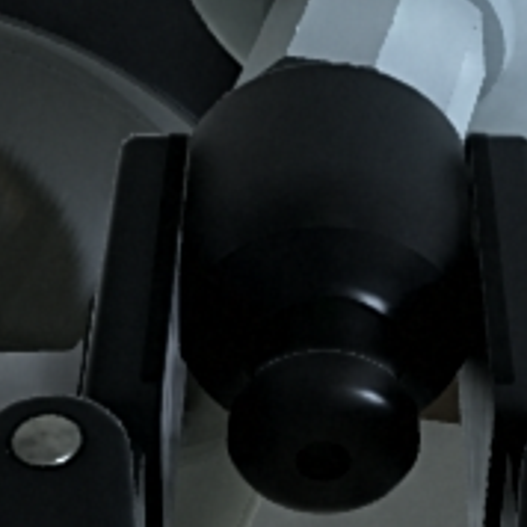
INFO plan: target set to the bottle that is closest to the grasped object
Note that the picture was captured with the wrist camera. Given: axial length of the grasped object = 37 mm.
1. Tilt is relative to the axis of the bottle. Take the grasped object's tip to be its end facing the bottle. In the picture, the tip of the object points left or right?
left
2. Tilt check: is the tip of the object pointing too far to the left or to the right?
left
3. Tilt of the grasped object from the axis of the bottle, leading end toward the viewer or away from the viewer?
Away
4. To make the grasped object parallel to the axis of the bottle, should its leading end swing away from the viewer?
No
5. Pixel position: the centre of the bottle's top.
(339, 140)
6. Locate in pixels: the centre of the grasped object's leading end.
(325, 176)
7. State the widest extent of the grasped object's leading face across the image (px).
290
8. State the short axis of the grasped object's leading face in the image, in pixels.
229
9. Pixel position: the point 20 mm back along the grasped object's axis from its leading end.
(324, 319)
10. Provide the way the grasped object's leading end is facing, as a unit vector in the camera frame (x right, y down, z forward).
[-0.01, -0.54, 0.84]
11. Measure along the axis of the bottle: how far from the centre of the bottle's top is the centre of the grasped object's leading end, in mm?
4.8 mm
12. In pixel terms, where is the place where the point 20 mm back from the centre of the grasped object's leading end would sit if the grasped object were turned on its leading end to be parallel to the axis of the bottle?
(262, 338)
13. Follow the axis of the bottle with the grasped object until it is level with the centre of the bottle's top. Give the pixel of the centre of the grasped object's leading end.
(339, 140)
